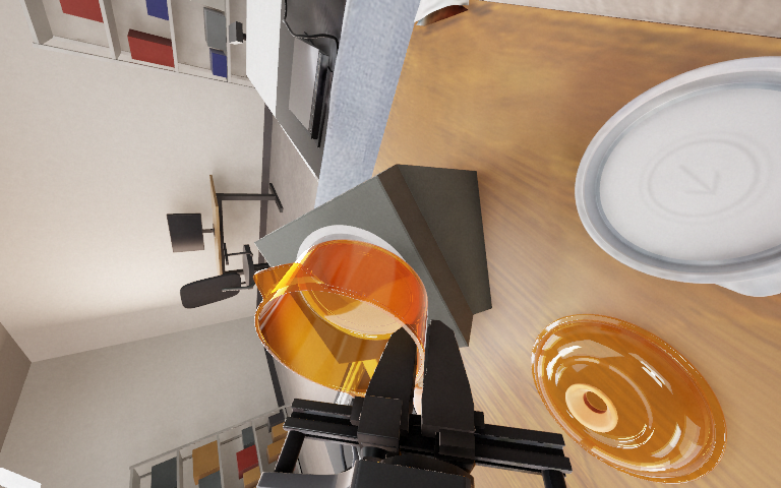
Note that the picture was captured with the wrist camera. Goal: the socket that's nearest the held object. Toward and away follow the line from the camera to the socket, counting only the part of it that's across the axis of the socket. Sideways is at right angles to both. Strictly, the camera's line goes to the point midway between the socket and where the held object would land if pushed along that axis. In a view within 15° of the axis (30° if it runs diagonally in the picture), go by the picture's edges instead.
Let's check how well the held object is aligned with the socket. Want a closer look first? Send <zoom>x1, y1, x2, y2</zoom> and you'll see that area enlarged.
<zoom>260, 80, 530, 350</zoom>
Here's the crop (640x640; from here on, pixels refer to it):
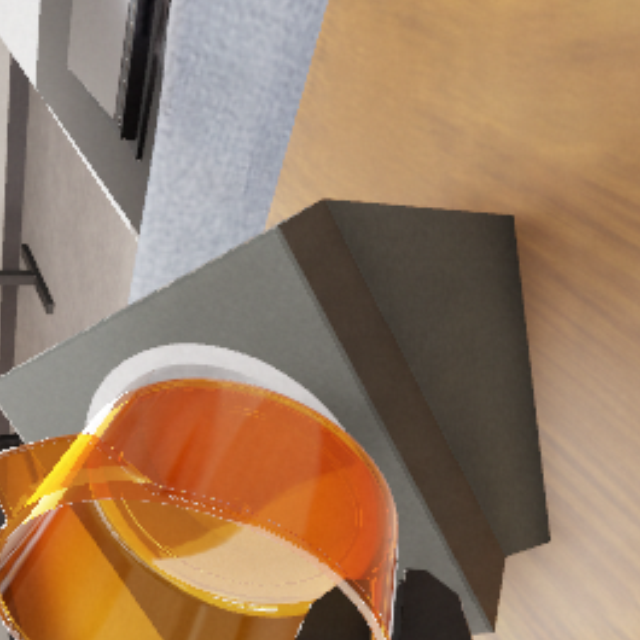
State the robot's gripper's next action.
Tilt the held object's rear end 12 deg to the left and 3 deg toward the viewer, pivoting on its leading end. Move the held object 5.0 mm to the left and 21.8 mm away from the viewer. Then push it straight in.
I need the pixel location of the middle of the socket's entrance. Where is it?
[221, 492]
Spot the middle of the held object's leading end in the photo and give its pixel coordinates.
[236, 504]
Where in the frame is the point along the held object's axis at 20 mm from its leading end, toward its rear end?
[212, 568]
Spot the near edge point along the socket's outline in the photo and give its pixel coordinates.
[291, 401]
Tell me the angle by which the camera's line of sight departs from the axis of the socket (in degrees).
45
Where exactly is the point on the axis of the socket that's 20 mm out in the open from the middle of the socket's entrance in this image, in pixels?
[187, 534]
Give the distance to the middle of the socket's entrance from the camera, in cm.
19.9 cm
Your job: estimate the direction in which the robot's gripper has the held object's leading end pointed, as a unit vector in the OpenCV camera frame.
[0.19, -0.58, 0.79]
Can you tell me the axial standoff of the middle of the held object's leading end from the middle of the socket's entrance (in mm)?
21.7
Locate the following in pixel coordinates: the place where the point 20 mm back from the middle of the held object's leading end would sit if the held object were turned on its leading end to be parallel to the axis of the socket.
[197, 556]
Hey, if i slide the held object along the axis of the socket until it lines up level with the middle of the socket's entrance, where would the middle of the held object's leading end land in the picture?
[270, 458]
